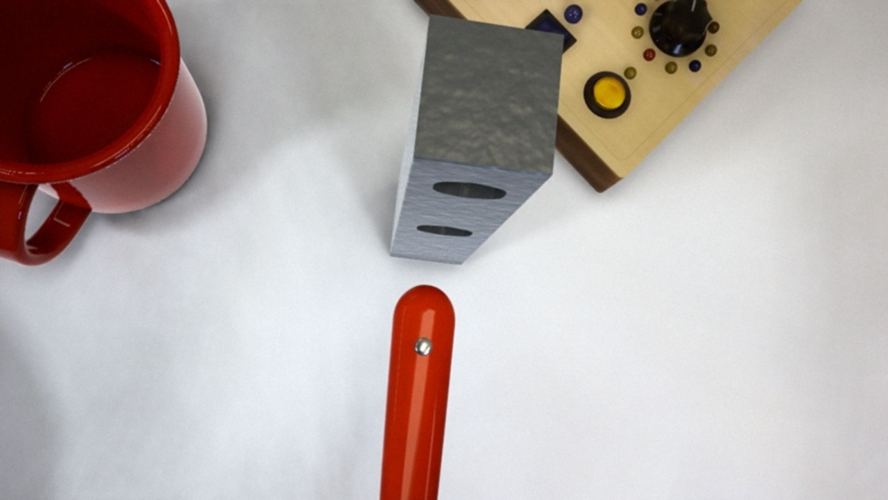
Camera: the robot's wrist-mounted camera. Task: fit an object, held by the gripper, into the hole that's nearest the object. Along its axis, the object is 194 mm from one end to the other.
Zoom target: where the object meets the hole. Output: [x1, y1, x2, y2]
[250, 90, 660, 500]
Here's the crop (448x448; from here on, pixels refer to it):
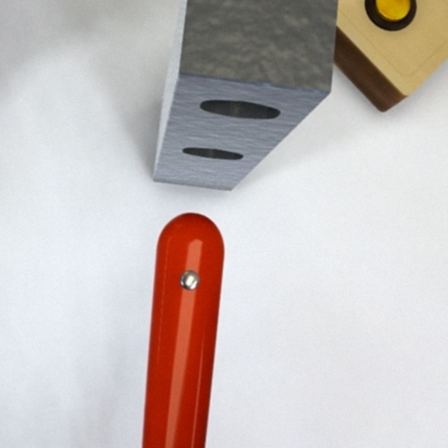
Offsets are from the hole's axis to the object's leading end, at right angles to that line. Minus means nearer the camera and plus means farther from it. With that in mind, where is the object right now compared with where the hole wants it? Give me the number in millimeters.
+9 mm
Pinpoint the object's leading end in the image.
(193, 212)
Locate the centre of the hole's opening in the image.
(240, 109)
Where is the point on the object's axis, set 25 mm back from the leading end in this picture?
(184, 310)
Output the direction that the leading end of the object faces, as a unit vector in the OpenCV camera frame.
[0.08, -0.98, 0.17]
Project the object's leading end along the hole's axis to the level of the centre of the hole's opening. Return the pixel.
(204, 114)
